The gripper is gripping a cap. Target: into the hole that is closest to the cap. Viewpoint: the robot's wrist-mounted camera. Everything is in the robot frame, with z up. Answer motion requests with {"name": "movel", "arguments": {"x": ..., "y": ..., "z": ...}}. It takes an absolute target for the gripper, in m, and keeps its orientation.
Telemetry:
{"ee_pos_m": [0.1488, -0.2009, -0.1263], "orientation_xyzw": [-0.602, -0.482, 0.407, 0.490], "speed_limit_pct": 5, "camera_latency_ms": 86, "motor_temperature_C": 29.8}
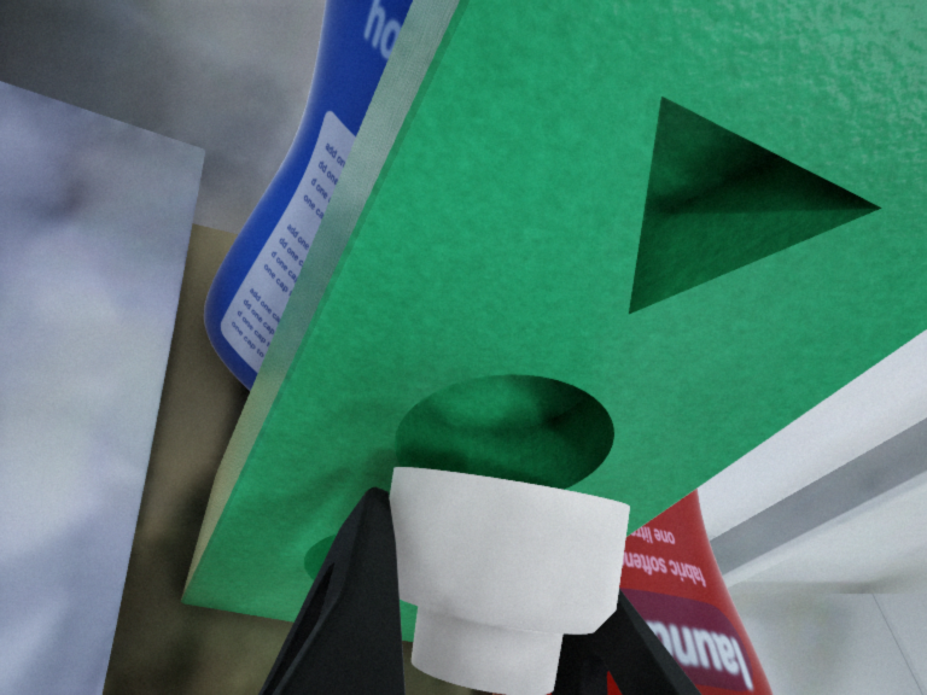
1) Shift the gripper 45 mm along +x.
{"name": "movel", "arguments": {"x": 0.1938, "y": -0.2009, "z": -0.1263}}

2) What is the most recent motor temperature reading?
29.8 C
